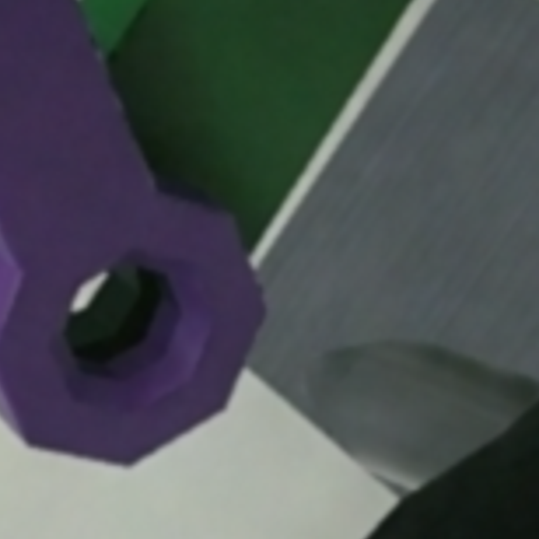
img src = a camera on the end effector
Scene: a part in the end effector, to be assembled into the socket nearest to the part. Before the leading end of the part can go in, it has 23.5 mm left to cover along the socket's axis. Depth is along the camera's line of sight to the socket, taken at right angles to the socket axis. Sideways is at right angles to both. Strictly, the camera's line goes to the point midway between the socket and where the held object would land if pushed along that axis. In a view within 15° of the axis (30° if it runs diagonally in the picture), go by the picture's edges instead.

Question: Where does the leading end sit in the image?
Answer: (318, 376)

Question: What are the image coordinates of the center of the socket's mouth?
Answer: (132, 331)

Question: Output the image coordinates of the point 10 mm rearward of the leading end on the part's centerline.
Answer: (437, 421)

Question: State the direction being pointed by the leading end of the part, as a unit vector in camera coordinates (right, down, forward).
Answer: [-0.67, -0.20, 0.72]

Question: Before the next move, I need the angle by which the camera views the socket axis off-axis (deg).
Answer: 34 degrees

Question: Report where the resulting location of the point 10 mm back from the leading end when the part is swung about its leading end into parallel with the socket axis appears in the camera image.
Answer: (409, 447)

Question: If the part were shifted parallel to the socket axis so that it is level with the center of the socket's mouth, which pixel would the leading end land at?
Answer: (139, 235)

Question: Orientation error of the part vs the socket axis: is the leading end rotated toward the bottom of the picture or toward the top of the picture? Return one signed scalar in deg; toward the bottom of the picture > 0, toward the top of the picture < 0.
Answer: 12

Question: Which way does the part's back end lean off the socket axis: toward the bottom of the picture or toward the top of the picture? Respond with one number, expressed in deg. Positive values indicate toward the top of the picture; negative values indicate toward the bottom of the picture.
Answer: 12

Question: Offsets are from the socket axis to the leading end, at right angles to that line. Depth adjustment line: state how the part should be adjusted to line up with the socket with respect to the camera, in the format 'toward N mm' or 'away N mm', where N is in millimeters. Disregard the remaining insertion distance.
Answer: away 4.2 mm

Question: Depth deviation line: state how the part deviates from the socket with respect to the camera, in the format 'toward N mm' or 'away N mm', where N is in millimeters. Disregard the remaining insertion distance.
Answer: toward 4.2 mm
